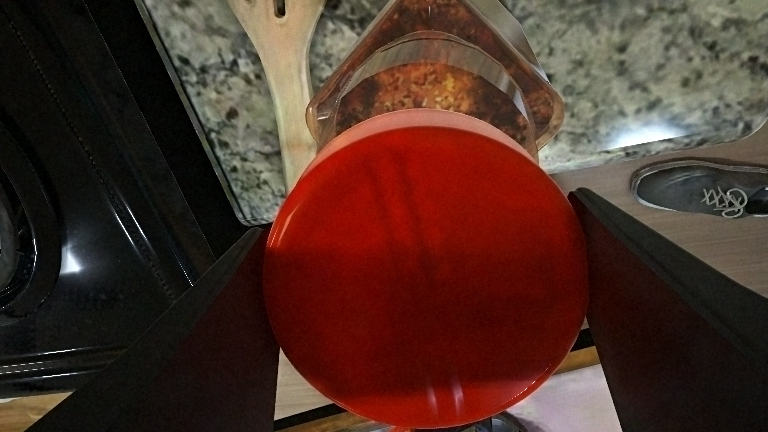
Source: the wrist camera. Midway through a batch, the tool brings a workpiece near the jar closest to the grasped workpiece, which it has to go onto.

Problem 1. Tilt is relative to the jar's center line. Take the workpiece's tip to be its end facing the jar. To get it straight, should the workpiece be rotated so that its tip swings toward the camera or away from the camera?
Toward the camera
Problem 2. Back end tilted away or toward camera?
toward
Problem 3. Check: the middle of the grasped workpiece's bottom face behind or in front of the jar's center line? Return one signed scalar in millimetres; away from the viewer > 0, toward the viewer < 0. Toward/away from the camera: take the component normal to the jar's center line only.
8
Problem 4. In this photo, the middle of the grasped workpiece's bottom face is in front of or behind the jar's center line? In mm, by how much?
Behind, 8 mm
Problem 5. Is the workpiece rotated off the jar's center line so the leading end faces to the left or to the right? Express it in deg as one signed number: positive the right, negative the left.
-4
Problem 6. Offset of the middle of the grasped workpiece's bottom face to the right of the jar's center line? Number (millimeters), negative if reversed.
1
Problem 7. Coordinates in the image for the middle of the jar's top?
[424, 174]
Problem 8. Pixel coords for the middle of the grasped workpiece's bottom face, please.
[420, 248]
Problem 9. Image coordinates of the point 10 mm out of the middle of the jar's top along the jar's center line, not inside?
[421, 195]
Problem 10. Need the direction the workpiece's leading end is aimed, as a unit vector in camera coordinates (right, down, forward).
[0.03, -0.30, 0.95]
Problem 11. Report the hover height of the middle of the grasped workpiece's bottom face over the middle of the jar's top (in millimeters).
19 mm
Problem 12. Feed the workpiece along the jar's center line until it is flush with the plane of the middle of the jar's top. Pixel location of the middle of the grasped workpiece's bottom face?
[426, 203]
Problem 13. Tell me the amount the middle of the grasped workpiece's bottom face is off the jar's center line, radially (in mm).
8 mm
